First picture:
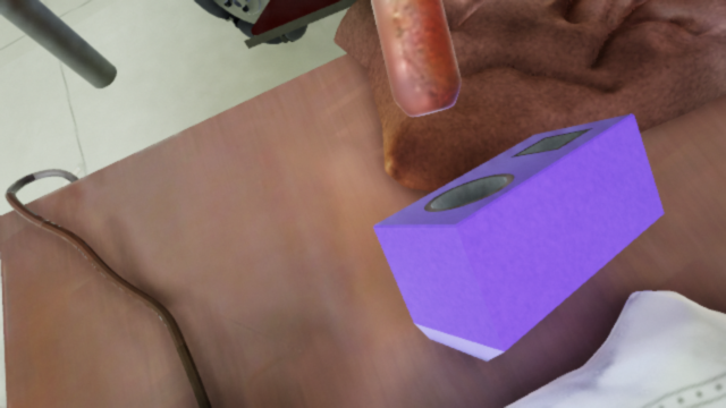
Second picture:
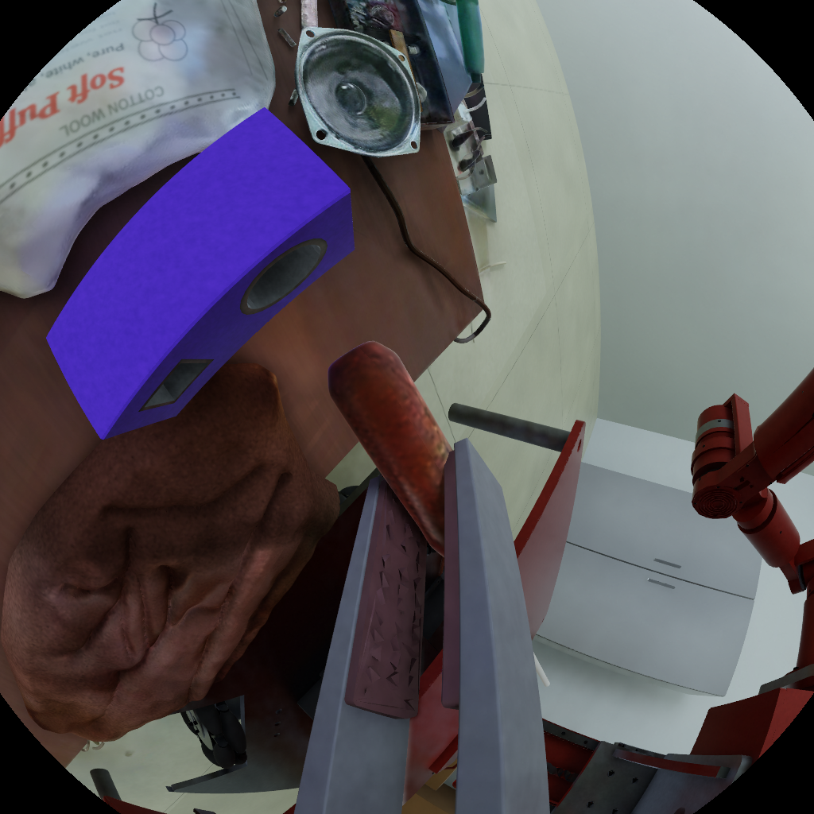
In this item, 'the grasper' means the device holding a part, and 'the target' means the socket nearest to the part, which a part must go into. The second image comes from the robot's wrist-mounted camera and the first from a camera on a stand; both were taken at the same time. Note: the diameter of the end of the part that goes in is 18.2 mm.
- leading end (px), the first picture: (432, 112)
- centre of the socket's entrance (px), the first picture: (468, 192)
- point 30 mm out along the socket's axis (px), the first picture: (427, 87)
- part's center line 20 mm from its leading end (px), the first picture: (414, 37)
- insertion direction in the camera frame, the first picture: [0.39, 0.91, 0.17]
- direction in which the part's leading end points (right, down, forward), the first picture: [0.24, 0.96, 0.10]
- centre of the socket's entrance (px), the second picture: (284, 277)
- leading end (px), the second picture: (349, 352)
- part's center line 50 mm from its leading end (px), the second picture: (453, 522)
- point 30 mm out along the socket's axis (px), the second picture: (366, 375)
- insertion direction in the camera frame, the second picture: [-0.64, -0.75, -0.17]
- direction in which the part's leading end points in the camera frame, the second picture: [-0.50, -0.85, -0.16]
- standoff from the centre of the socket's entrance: 2.34 cm
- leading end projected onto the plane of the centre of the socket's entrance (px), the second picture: (287, 278)
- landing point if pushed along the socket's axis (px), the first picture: (463, 193)
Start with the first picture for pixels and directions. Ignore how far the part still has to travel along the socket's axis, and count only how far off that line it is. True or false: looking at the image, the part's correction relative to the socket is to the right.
True
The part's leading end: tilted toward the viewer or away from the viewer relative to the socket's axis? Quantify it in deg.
toward, 5°
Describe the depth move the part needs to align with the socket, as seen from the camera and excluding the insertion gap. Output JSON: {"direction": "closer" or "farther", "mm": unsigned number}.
{"direction": "closer", "mm": 1.0}
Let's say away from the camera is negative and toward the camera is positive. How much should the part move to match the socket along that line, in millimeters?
+1.0 mm
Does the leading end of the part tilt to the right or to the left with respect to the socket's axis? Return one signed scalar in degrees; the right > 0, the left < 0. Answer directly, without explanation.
-8
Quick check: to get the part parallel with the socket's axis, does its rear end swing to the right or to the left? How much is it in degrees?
left, 8°
